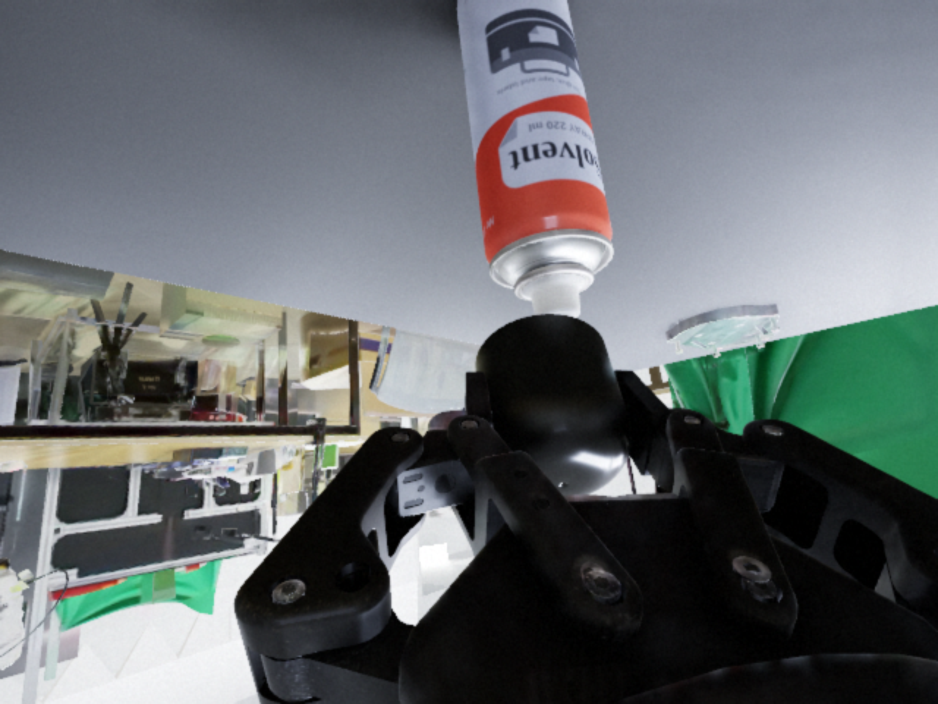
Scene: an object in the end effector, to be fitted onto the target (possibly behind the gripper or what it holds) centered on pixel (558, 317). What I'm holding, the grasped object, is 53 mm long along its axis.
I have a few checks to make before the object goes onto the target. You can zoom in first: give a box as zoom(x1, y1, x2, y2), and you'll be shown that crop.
zoom(390, 240, 660, 510)
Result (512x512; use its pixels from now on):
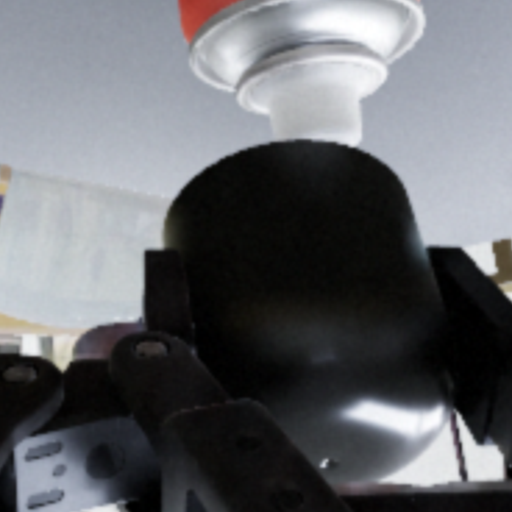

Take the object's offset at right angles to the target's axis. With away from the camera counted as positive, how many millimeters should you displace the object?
-3.0 mm

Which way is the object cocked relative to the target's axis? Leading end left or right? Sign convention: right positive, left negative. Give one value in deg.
-3

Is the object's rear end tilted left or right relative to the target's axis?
right

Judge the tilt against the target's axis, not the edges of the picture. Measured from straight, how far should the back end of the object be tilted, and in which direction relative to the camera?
30°, away from the camera

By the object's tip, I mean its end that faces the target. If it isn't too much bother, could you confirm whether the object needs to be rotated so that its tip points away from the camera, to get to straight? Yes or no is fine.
No

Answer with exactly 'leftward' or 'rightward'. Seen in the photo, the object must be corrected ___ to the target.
rightward

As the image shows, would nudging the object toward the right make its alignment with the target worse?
No
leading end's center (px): (285,232)
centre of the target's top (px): (319,146)
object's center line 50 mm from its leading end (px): (325,446)
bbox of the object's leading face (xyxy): [162, 138, 410, 308]
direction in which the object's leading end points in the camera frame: [-0.03, -0.71, 0.70]
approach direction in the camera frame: [-0.10, -0.96, 0.25]
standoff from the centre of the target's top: 16.6 mm
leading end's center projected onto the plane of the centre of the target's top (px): (274,157)
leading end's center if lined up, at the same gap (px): (331,222)
